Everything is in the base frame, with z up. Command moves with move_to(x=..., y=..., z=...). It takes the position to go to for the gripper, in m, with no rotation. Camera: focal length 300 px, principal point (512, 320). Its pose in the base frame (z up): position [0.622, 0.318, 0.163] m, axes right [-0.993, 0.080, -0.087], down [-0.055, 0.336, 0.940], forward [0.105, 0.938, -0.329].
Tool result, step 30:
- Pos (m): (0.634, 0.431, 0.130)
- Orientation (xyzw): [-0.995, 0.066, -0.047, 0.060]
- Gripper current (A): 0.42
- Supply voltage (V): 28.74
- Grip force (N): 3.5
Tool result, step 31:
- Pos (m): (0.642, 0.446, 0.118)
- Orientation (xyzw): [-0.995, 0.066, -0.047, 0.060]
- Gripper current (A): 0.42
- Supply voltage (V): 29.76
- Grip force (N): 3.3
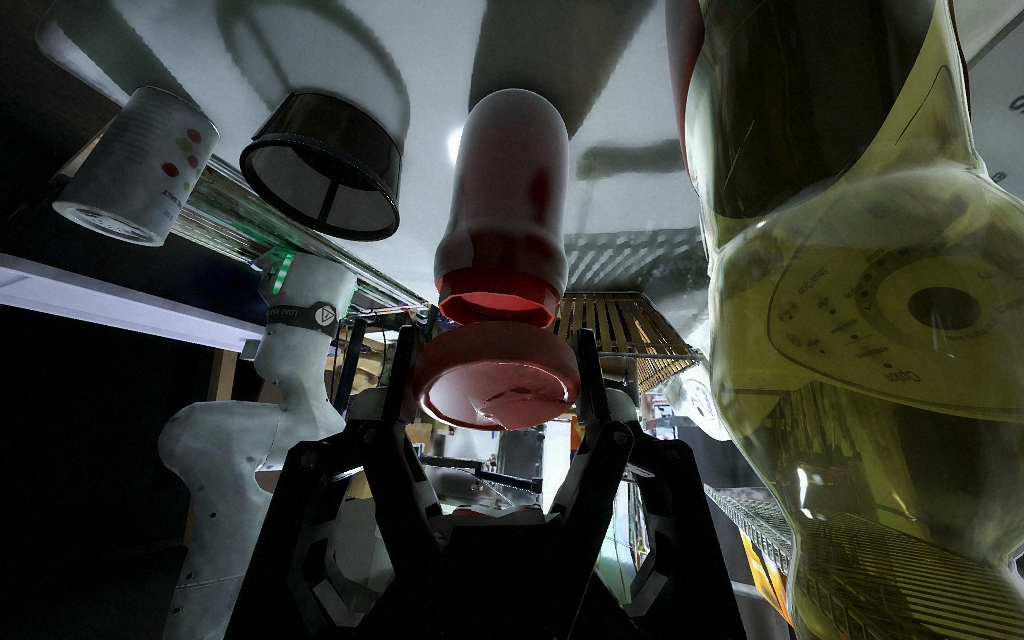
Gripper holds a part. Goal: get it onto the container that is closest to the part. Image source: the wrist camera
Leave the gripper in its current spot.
move_to(x=0.642, y=0.446, z=0.118)

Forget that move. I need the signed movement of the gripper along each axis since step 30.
(0.008, 0.015, -0.012)

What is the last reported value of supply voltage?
29.76 V
